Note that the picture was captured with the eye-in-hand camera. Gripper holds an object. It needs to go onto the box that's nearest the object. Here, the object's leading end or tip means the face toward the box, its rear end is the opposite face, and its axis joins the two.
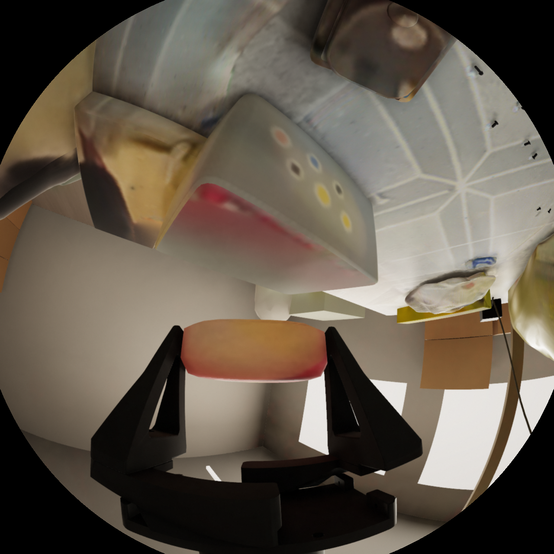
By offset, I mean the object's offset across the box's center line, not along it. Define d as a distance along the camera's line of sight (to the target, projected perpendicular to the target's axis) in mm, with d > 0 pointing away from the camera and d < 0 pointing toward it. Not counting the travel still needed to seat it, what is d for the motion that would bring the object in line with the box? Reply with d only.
-33.6
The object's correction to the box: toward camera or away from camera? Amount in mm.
Toward camera, 33.6 mm.
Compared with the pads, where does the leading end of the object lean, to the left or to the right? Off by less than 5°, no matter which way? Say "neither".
neither
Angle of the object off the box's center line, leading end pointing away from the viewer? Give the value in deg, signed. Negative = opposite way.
14
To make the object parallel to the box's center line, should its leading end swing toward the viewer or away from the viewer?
Toward
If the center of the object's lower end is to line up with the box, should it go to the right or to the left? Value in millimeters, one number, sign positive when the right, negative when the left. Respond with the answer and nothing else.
0.5
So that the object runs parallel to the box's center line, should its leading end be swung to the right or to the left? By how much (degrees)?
6° right
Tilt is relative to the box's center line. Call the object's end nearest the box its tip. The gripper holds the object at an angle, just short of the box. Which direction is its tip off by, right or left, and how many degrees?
Left, 6 degrees
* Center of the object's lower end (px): x=255, y=346
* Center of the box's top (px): x=267, y=266
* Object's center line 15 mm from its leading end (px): x=255, y=365
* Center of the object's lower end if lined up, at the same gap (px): x=256, y=349
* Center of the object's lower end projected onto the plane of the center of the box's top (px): x=265, y=279
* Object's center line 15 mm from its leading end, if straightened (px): x=253, y=364
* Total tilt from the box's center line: 16°
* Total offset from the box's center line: 33.6 mm
